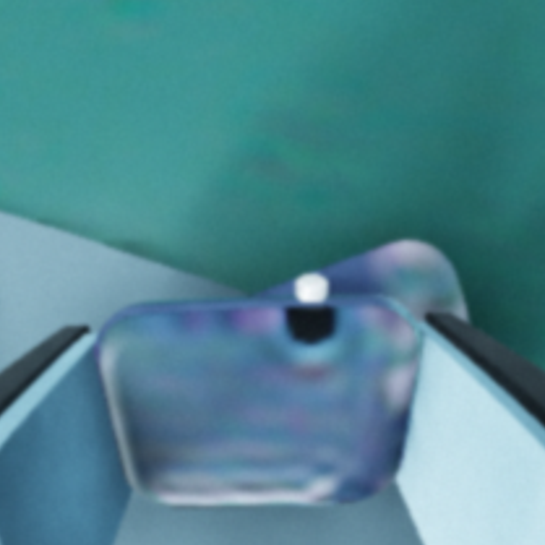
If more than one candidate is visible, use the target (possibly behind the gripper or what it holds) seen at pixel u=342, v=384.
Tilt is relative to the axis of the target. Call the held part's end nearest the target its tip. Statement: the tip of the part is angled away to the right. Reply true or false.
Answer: false

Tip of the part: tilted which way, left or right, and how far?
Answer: 10° to the left

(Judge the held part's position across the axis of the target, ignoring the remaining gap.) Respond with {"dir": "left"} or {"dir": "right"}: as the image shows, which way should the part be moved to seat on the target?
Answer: {"dir": "right"}

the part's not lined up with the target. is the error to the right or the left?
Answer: to the left

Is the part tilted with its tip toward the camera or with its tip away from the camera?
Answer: It's tilted 5° with its tip toward the camera.

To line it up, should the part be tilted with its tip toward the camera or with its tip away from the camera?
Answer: Tilt it 5° with its tip away from the camera.

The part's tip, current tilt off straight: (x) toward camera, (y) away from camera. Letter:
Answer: x
